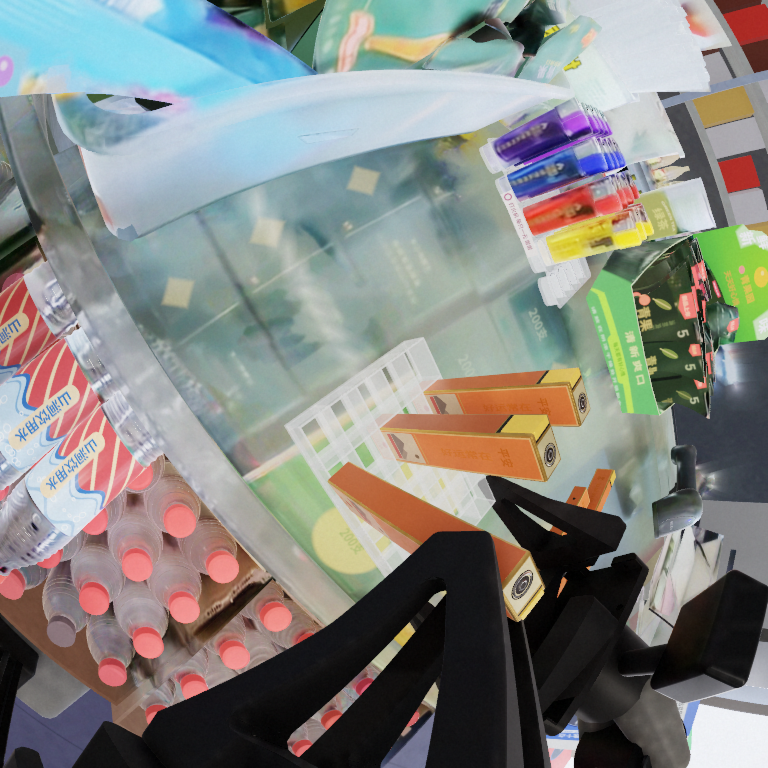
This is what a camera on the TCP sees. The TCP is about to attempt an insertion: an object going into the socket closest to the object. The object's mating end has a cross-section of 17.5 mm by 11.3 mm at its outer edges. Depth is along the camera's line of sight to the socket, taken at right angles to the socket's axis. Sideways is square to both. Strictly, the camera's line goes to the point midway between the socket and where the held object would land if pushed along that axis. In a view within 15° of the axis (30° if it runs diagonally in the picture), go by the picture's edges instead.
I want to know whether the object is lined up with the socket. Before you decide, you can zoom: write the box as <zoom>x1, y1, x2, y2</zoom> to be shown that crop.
<zoom>260, 430, 450, 620</zoom>
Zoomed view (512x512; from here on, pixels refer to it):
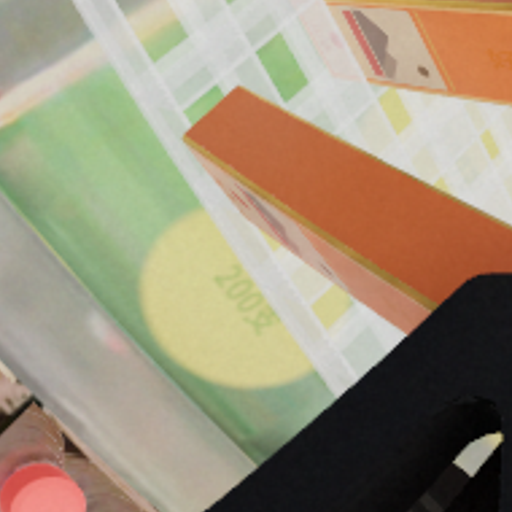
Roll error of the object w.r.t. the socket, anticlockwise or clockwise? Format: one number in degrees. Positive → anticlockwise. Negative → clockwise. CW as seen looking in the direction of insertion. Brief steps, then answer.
Across its leading end, its midline runs from [212, 179] to [270, 125]
Matched to the socket, that would run from [209, 176] to [273, 128]
So it's rolled about 7° anticlockwise
Answer: 7
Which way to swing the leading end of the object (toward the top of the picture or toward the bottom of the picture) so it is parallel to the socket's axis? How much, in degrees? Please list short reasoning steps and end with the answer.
Leading end at [241, 152]
30 mm back along its center line: [363, 229]
If it were straight, that would be at [378, 194]
The difference has a component of 37.8 px toward the bottom of the picture
At about 8.58 px/mm, that's 37.8 / 8.58 = 4.4 mm
Its back end leans asin(4.4 / 30) = 8° that way, so its leading end points toward the top of the picture
Answer: down, 8°
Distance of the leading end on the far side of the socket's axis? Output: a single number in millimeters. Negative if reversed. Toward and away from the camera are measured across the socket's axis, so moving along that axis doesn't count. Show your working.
Leading end at [241, 152], socket at [249, 134]
Gap along the axis ≈ 3.0 mm
Pushed straight in, it lands at [230, 148]
Its miss has a component of 13.8 px nearer to the camera
Scale that way ≈ 5.95 px/mm
Offset = 13.8 / 5.95 = 2.3 mm
Answer: -2.3
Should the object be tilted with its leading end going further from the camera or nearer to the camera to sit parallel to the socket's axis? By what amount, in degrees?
nearer, 1°
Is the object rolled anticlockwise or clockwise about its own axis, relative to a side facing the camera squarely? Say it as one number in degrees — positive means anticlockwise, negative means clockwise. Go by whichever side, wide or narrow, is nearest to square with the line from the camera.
-16
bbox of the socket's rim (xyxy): [183, 55, 309, 211]
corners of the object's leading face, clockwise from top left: [177, 136], [238, 81], [301, 166], [245, 219]
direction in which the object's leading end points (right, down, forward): [-0.53, -0.08, 0.84]
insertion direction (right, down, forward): [-0.59, 0.05, 0.80]
